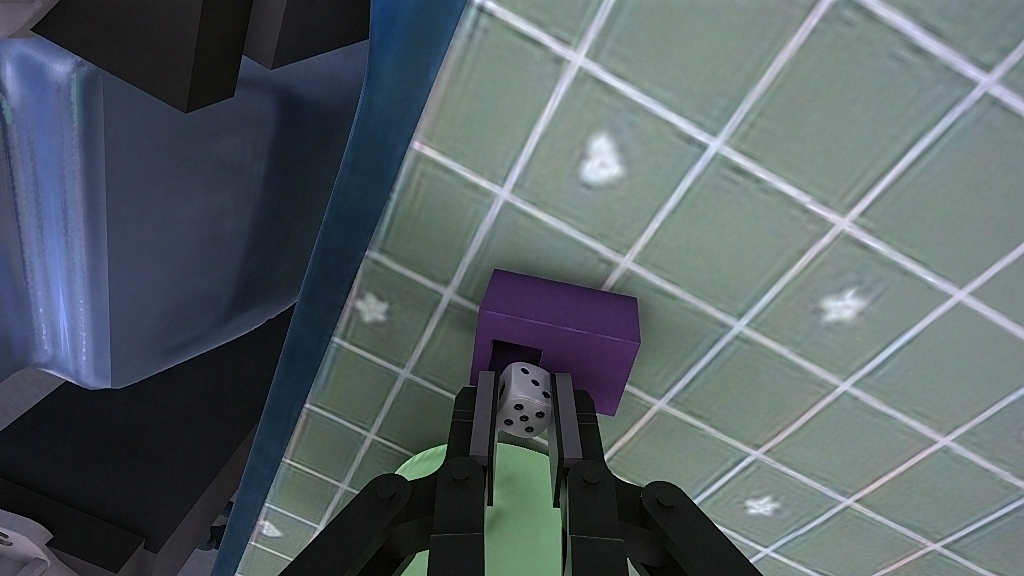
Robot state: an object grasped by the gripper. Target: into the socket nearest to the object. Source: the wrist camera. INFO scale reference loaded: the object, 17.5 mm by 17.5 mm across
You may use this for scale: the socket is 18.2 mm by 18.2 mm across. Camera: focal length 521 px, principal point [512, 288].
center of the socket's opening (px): [513, 364]
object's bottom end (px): [523, 381]
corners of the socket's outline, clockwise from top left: [491, 338], [543, 349], [534, 388], [485, 377]
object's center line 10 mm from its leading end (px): [524, 402]
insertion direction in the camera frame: [0.15, -0.52, 0.84]
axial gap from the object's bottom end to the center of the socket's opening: 2.4 mm
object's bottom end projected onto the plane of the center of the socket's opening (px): [524, 376]
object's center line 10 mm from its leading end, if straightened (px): [519, 401]

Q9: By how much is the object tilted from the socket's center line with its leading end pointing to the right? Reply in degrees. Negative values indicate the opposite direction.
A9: -8

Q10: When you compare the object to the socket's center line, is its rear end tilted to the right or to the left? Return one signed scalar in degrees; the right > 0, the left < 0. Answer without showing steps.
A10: +8

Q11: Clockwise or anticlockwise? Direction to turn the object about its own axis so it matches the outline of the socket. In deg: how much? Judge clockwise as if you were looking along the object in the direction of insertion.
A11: 17° anticlockwise

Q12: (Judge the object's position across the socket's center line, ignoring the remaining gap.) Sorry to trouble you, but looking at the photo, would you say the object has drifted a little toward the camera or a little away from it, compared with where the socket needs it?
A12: away

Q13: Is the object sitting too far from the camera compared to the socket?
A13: Yes

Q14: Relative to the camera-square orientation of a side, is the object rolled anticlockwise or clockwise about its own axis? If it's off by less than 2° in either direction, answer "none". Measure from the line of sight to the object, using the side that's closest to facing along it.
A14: clockwise
